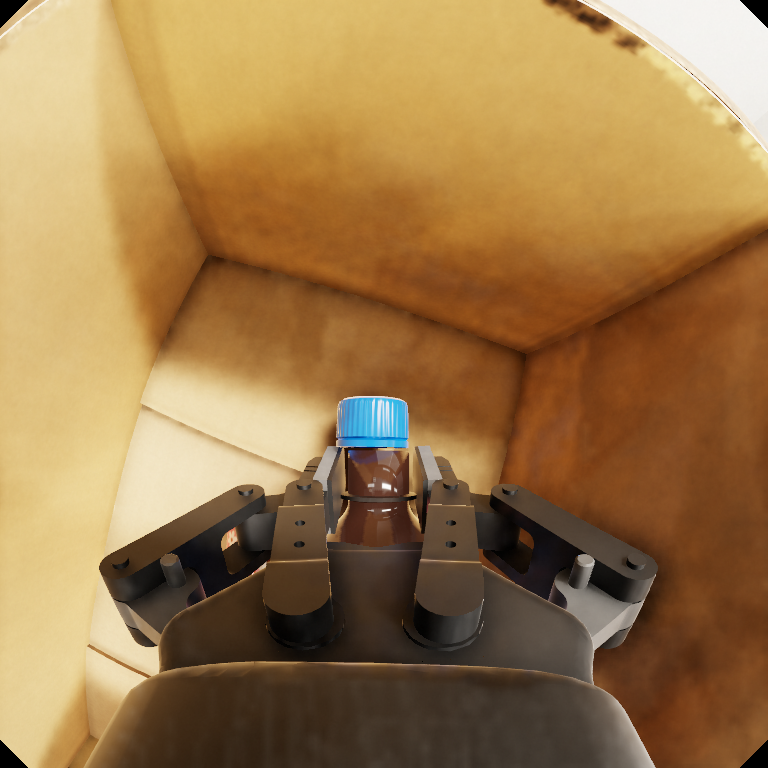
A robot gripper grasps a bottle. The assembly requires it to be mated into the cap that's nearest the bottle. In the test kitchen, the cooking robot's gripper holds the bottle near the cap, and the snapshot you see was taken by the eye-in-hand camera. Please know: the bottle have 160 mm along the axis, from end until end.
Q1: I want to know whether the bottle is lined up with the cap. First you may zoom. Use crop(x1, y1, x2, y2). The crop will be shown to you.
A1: crop(330, 400, 490, 560)
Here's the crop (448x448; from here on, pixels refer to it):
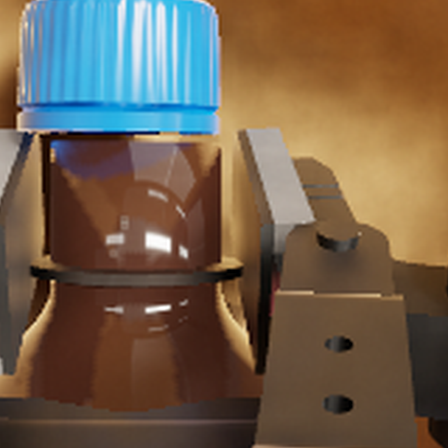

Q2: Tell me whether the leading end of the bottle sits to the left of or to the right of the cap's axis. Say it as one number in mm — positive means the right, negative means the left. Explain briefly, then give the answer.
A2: Leading end at (136, 142), cap at (118, 133)
Gap along the axis ≈ 1.3 mm
Pushed straight in, it lands at (136, 133)
Its miss has a component of 18.3 px to the right
Scale that way ≈ 6.74 px/mm
Offset = 18.3 / 6.74 = 2.7 mm
=> 2.7
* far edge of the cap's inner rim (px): (119, 135)
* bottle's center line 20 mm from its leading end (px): (136, 276)
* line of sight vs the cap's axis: 89 degrees
